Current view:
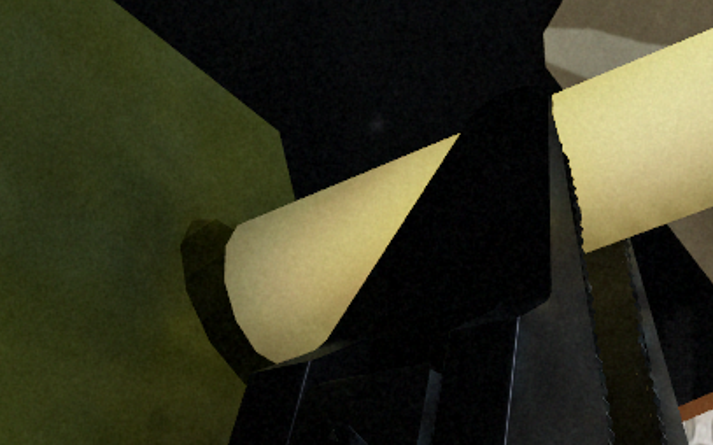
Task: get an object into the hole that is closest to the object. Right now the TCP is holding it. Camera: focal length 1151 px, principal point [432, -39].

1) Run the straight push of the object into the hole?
No. Tilt the object's tail end 9 degrees toward the top of the picture and 6 degrees to the far side, pivoting on its leading end. Then slide it straight in.
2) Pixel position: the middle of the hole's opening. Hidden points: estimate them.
[245, 305]
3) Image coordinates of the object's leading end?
[267, 291]
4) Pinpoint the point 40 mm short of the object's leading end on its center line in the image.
[651, 142]
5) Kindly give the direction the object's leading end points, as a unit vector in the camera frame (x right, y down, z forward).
[-0.87, 0.41, 0.29]
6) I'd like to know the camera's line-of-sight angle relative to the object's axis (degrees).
60 degrees
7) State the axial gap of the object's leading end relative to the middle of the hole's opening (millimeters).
2.8 mm
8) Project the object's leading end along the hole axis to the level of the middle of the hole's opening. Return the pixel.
[244, 306]
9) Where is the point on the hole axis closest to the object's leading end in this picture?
[269, 291]
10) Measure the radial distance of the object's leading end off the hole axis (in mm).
0.3 mm
